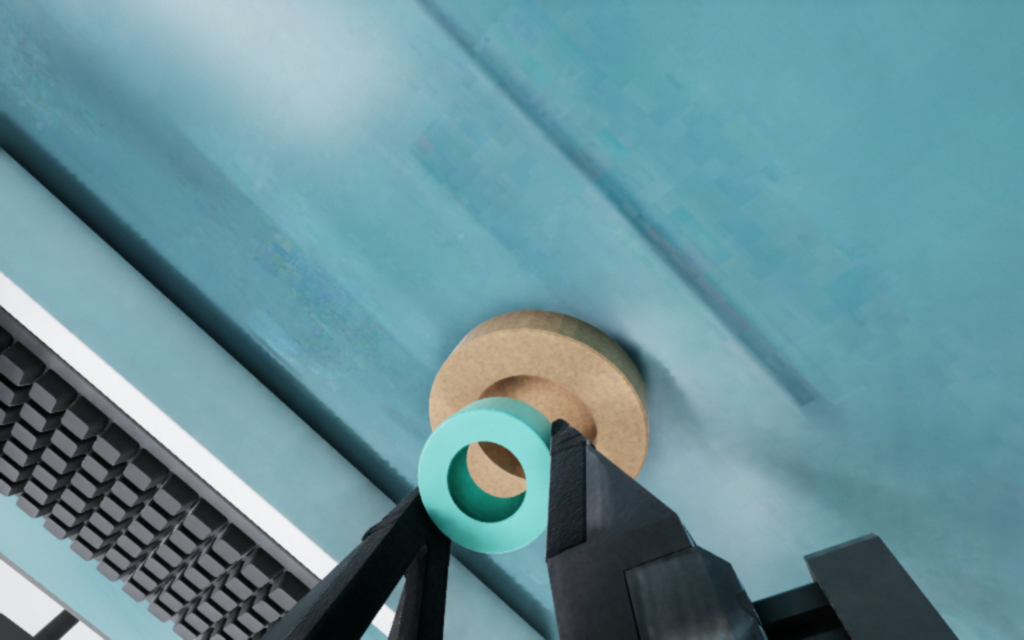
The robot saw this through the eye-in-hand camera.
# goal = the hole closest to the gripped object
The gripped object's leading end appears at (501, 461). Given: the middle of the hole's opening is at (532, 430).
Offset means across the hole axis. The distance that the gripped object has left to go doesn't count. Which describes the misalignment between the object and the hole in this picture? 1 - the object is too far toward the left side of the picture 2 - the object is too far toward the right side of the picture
1
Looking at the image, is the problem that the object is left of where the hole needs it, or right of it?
It's left of it.
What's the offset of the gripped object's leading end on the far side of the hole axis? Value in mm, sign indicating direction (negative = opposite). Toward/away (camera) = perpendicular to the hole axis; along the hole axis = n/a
-0.3
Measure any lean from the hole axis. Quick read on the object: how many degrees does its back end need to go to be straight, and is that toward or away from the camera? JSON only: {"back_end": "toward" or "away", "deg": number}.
{"back_end": "away", "deg": 21}
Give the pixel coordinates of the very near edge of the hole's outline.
(552, 380)
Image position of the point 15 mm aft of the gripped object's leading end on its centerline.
(489, 477)
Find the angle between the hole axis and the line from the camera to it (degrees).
38°
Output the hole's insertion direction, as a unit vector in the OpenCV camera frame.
[0.24, -0.40, 0.89]
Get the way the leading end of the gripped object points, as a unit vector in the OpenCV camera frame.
[0.22, -0.04, 0.98]
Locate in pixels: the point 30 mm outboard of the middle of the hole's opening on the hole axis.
(513, 487)
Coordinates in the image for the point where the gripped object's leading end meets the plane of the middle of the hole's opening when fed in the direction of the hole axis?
(516, 423)
